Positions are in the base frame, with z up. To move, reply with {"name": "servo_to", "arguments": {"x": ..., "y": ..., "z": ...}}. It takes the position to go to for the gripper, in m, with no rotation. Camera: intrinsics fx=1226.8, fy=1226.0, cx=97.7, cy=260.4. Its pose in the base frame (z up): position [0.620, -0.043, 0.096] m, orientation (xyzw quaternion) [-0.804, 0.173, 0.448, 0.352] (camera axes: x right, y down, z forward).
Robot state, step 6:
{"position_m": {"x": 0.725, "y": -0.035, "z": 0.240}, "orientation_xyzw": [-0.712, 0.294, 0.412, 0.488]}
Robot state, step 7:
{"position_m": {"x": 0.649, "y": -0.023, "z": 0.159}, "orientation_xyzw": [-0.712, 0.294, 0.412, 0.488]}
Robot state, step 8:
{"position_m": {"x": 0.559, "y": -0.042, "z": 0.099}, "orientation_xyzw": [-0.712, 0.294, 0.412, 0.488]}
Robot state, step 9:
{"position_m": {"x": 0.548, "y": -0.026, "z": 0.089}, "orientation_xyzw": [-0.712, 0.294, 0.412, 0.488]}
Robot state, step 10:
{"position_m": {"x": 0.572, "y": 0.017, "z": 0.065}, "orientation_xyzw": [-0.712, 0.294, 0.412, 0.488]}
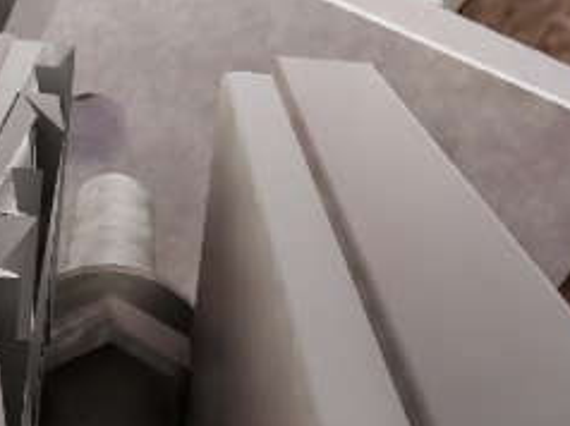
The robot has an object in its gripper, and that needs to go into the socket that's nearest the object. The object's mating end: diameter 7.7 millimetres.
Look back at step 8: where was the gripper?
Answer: {"x": 0.559, "y": -0.042, "z": 0.099}

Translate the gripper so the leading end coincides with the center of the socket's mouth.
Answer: {"name": "servo_to", "arguments": {"x": 0.564, "y": 0.040, "z": 0.063}}

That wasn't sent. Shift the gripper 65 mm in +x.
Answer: {"name": "servo_to", "arguments": {"x": 0.637, "y": 0.017, "z": 0.065}}
